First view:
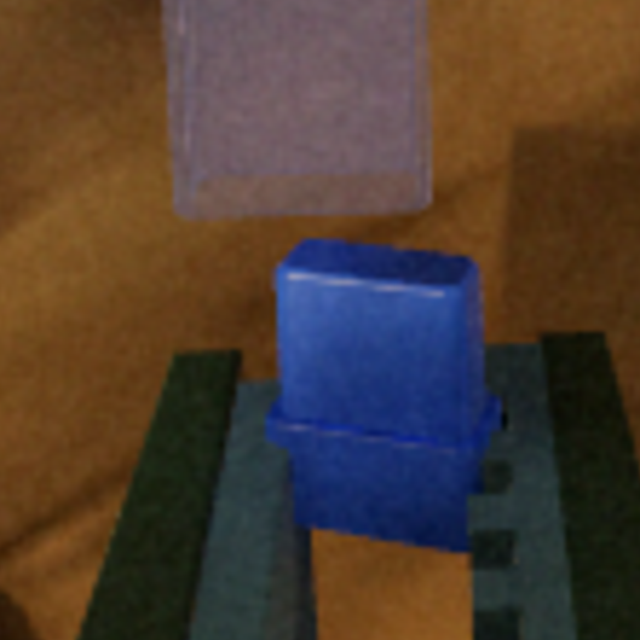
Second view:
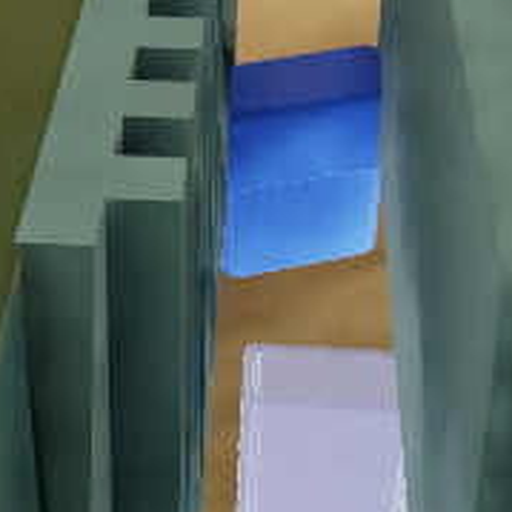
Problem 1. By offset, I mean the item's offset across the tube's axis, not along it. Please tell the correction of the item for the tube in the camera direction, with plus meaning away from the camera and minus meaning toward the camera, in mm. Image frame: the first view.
-4.5 mm
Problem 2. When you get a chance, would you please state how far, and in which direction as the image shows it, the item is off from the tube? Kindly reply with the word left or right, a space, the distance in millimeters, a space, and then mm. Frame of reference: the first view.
right 3.0 mm
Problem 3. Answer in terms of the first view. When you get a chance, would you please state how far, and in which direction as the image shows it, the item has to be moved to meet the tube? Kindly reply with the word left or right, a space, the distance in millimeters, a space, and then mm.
left 3.0 mm
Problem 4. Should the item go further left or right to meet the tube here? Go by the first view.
left
